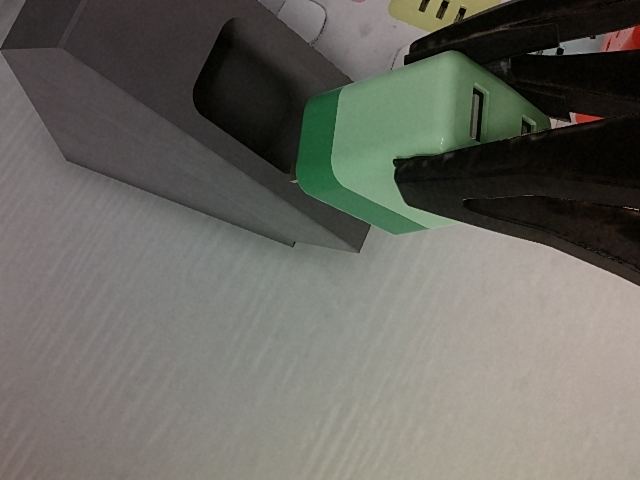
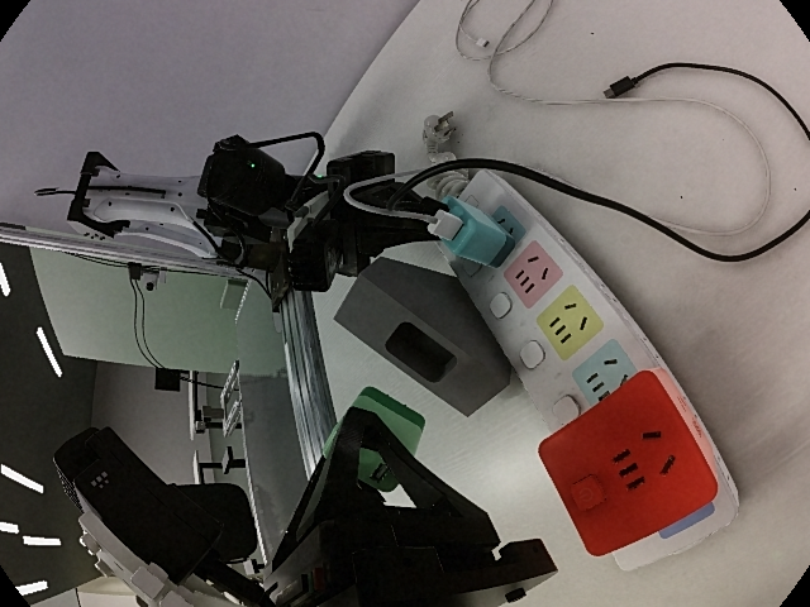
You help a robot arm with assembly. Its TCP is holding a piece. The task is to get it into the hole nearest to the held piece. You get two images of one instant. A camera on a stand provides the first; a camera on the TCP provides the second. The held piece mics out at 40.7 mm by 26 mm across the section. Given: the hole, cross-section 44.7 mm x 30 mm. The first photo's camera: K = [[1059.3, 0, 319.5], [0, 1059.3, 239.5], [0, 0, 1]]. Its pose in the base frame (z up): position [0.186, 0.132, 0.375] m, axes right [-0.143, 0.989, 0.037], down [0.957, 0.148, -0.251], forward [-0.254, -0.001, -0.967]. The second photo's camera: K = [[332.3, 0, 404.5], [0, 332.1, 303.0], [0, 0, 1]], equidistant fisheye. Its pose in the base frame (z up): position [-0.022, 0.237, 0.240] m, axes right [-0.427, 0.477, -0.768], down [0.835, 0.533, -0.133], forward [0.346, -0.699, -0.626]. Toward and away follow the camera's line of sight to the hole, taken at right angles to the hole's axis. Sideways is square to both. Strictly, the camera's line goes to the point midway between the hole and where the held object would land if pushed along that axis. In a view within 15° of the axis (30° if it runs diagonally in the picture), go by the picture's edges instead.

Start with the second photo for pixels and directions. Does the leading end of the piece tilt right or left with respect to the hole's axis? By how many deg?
left, 0.5°
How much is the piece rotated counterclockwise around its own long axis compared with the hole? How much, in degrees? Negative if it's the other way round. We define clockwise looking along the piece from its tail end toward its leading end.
7.8
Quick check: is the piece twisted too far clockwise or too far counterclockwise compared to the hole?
counterclockwise
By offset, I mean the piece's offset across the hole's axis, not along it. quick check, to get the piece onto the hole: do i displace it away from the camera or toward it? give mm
toward the camera, 21.9 mm
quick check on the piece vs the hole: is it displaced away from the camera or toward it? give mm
away from the camera, 21.9 mm
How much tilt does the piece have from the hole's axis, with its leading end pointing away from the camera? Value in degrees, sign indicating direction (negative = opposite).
15.5
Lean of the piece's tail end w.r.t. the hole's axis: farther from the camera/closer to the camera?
closer
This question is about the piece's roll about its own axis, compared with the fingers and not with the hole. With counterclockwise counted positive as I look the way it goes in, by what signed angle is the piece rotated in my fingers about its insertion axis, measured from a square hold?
2.5°
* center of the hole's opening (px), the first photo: (265, 97)
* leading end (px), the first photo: (309, 180)
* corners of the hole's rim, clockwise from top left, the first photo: (231, 7), (336, 92), (295, 181), (185, 103)
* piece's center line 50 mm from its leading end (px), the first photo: (462, 140)
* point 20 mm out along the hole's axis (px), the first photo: (310, 99)
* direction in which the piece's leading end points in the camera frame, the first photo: [-0.70, 0.14, 0.70]
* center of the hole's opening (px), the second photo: (420, 353)
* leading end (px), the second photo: (395, 402)
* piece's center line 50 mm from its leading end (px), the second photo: (370, 449)
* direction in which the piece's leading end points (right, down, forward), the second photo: [0.22, -0.21, 0.95]
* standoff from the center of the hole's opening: 27.8 mm
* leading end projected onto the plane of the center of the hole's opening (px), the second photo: (409, 375)
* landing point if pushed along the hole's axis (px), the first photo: (245, 172)
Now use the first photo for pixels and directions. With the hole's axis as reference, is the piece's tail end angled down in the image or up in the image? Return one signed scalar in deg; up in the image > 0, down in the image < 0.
14.9
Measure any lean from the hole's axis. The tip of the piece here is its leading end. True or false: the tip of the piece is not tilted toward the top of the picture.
True
